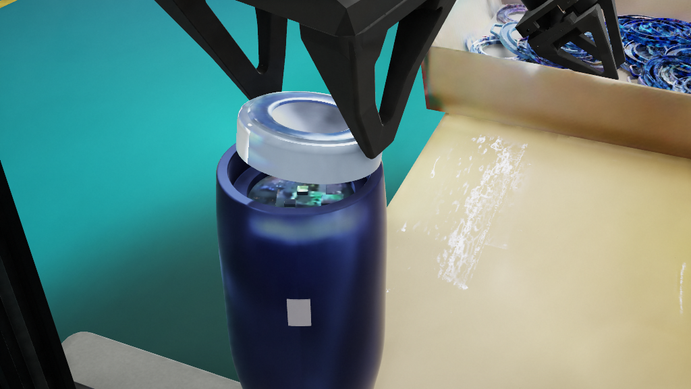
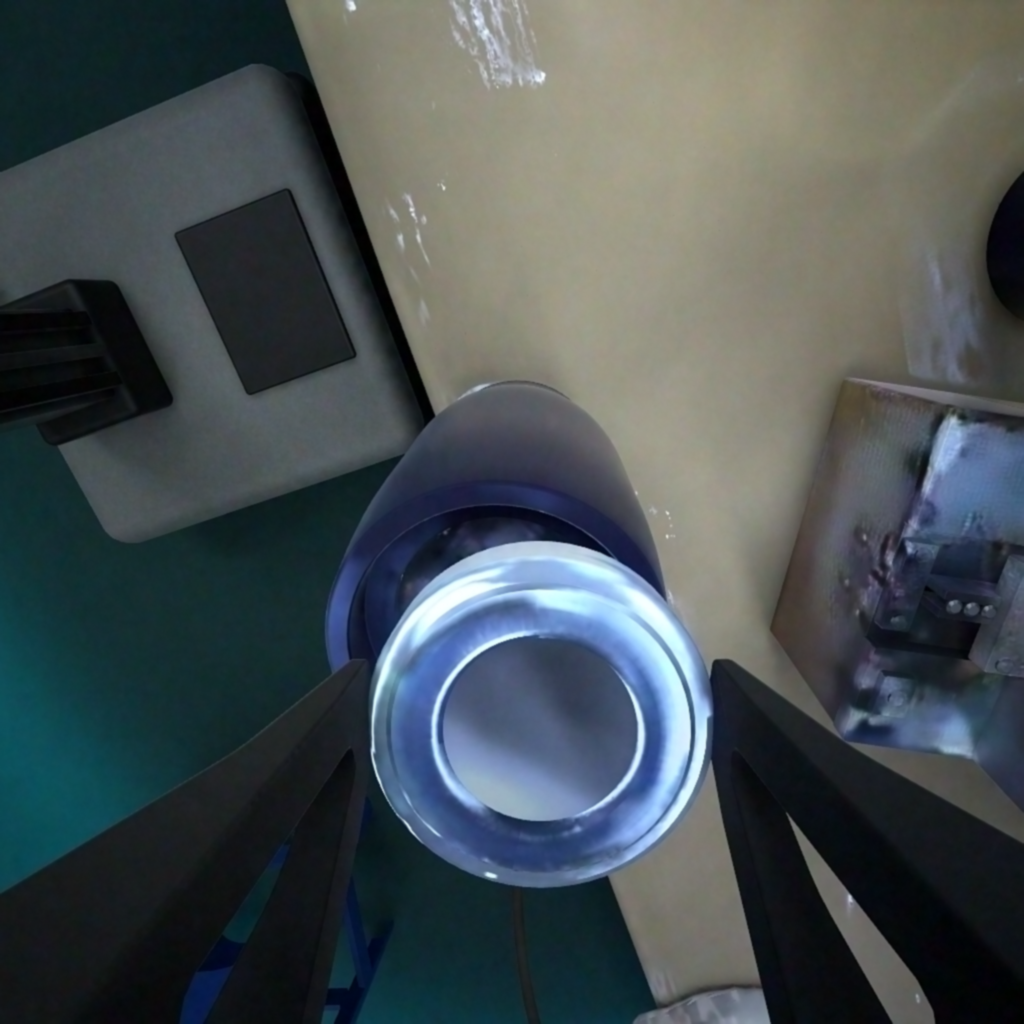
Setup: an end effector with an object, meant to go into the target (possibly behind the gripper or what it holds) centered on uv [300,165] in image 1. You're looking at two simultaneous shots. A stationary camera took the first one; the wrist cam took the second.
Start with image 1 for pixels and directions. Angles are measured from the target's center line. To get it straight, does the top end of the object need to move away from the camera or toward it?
Toward

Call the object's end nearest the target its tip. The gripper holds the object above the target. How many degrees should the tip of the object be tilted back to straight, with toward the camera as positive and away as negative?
-7°

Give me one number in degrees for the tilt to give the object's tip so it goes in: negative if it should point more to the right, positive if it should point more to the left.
-7°

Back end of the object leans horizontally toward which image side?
Right

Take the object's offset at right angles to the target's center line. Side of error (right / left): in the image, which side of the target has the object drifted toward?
Right

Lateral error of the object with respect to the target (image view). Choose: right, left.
Right

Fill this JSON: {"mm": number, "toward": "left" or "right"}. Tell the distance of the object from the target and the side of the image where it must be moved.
{"mm": 4.1, "toward": "left"}

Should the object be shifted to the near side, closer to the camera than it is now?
No

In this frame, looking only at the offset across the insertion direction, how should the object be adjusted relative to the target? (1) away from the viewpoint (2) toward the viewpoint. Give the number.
1

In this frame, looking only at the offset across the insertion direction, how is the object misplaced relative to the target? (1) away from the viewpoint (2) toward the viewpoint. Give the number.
2
